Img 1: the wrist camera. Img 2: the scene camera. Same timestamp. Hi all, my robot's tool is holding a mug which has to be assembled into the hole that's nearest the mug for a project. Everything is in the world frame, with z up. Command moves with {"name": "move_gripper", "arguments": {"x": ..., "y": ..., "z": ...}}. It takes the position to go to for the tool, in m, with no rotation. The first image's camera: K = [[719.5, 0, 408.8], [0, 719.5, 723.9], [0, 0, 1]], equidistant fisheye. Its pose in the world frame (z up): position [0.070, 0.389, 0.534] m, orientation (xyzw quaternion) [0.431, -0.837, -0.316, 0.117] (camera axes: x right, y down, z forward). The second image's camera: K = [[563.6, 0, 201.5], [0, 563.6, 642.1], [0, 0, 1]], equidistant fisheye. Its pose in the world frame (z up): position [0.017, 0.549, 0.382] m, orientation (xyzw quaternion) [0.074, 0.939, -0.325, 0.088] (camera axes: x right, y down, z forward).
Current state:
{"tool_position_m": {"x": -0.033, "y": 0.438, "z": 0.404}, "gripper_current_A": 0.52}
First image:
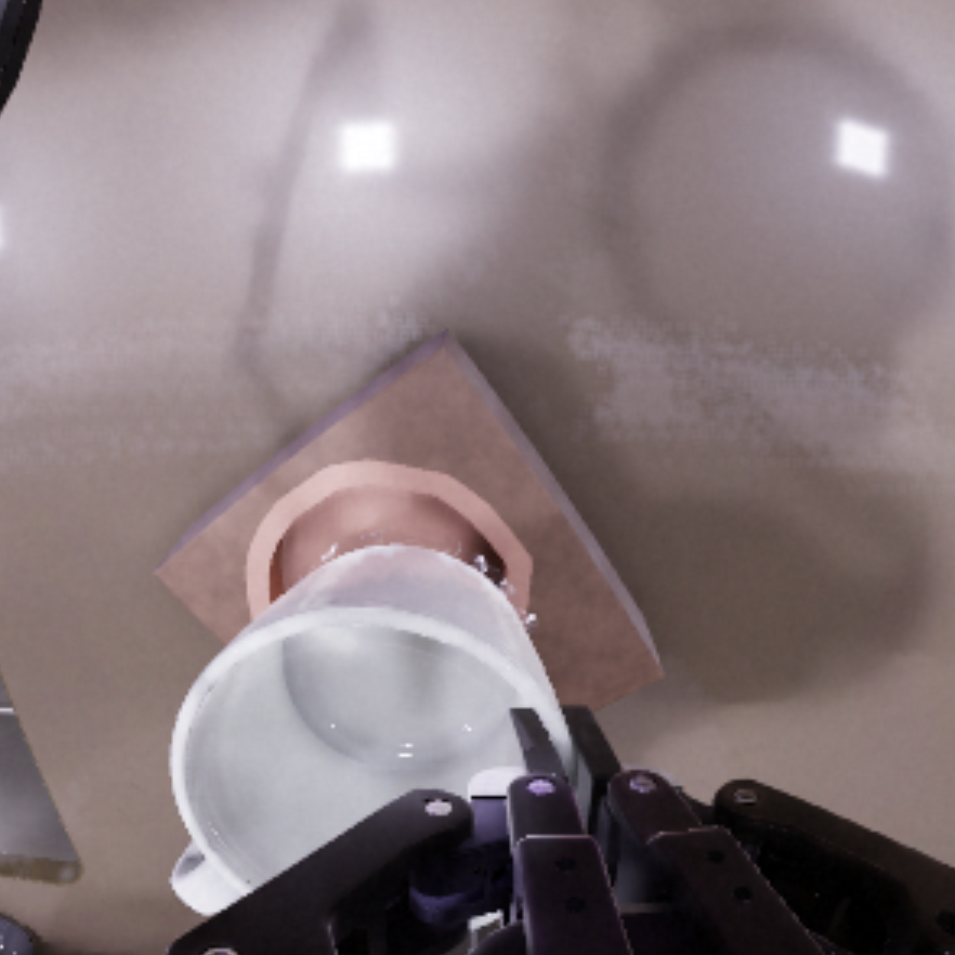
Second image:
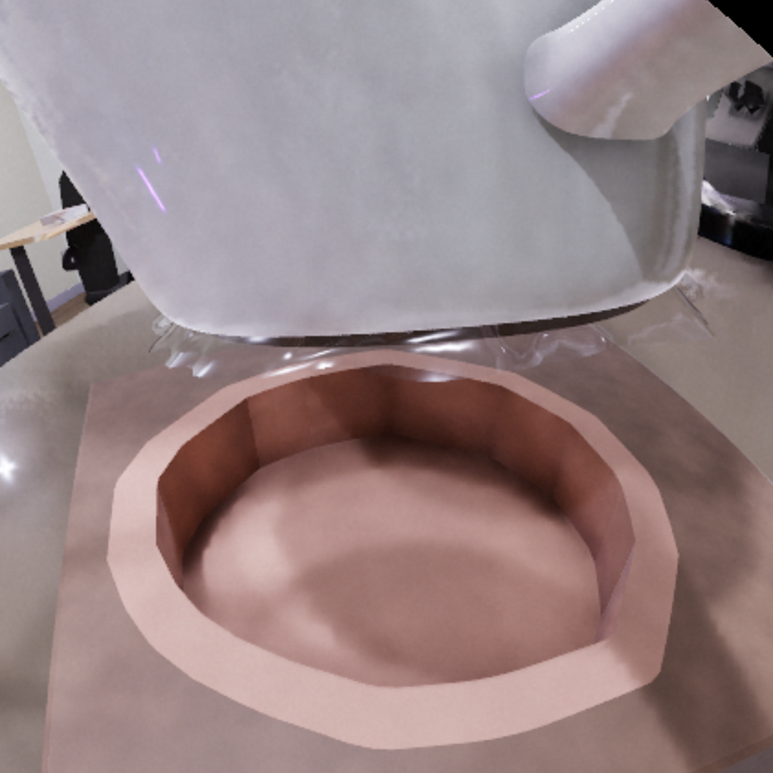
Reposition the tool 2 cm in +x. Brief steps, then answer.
Now at {"x": -0.033, "y": 0.438, "z": 0.404}
Move by {"x": 0.020, "y": 0.000, "z": 0.000}
x: -0.033 + 0.020 = -0.013
y: 0.438 + 0.000 = 0.438
z: 0.404 + 0.000 = 0.404
Final answer: {"name": "move_gripper", "arguments": {"x": -0.013, "y": 0.438, "z": 0.404}}
